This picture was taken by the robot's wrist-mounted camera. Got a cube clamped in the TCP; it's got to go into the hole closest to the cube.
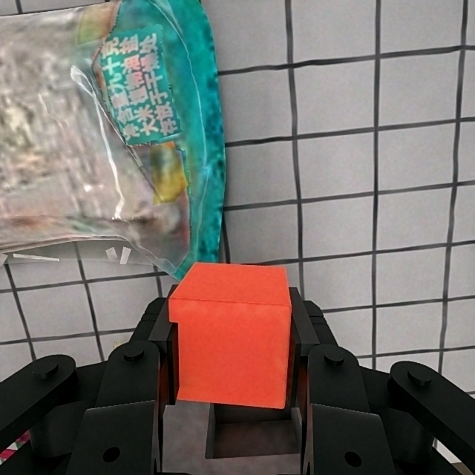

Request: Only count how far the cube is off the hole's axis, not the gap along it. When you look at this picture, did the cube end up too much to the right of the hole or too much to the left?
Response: left
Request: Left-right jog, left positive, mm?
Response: -6.5 mm
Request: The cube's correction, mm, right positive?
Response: 6.5 mm
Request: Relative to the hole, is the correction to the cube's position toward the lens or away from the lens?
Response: Away from the lens
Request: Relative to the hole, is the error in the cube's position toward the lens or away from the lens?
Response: Toward the lens
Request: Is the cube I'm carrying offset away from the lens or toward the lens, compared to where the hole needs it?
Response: It's offset toward the lens.
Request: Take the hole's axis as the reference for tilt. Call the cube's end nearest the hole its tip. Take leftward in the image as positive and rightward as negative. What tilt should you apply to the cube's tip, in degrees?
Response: -5°
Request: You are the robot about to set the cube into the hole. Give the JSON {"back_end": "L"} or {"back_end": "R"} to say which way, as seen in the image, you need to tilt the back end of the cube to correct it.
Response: {"back_end": "L"}
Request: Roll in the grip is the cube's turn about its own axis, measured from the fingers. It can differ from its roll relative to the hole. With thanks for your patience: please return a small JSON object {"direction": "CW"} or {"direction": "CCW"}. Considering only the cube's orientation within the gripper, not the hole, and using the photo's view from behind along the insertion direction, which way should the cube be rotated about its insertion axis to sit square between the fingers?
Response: {"direction": "CCW"}
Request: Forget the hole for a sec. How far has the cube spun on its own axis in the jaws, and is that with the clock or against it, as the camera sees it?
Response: 6 degrees with the clock
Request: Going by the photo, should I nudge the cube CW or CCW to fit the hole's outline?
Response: Nudge it 6° CCW.
